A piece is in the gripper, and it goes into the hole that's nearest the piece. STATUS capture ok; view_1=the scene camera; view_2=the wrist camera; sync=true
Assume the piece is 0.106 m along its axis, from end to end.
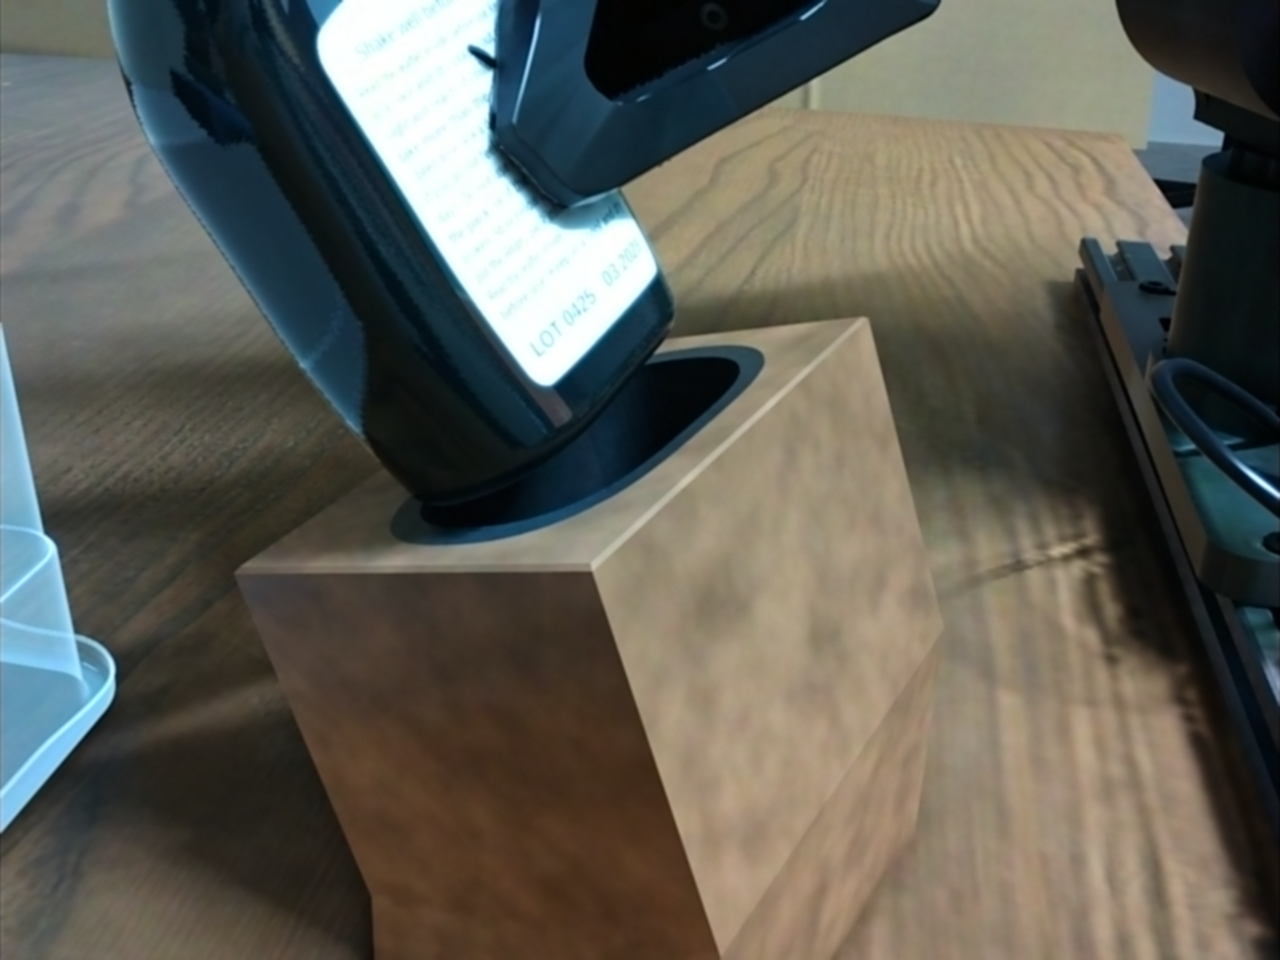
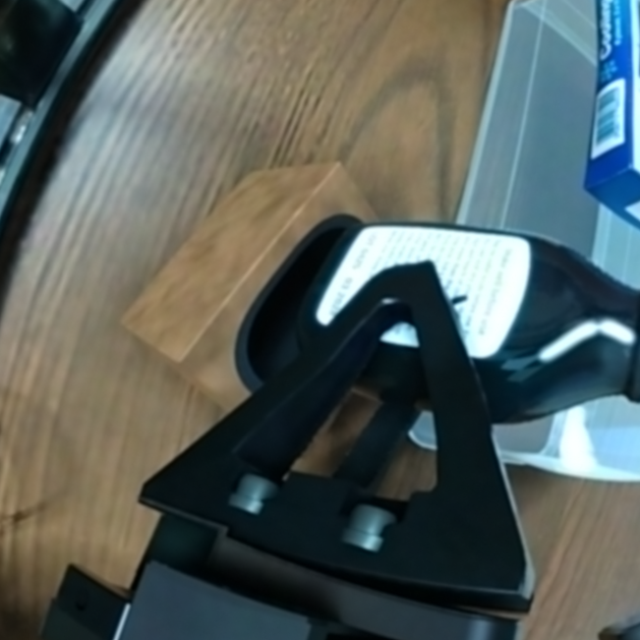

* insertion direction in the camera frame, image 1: [0.28, 0.90, 0.34]
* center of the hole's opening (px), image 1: (586, 434)
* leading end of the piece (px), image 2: (337, 296)
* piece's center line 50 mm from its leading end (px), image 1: (347, 87)
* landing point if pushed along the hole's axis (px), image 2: (324, 293)
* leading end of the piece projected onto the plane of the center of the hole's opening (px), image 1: (572, 450)
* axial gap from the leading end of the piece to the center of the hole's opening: 6.1 mm
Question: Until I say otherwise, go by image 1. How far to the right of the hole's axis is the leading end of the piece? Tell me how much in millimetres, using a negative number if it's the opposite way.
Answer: -2.6
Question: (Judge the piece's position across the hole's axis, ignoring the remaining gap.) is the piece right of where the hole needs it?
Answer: no
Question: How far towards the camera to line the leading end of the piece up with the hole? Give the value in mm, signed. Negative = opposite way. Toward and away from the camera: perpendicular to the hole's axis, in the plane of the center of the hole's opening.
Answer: -4.9
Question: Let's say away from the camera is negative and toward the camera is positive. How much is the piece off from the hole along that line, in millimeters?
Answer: +4.9 mm
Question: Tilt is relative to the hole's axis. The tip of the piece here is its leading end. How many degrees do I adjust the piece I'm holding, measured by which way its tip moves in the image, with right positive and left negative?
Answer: -15°
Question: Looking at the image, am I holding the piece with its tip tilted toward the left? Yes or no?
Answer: No
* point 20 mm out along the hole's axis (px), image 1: (544, 301)
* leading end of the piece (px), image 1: (558, 409)
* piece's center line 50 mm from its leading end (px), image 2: (496, 322)
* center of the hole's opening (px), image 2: (316, 308)
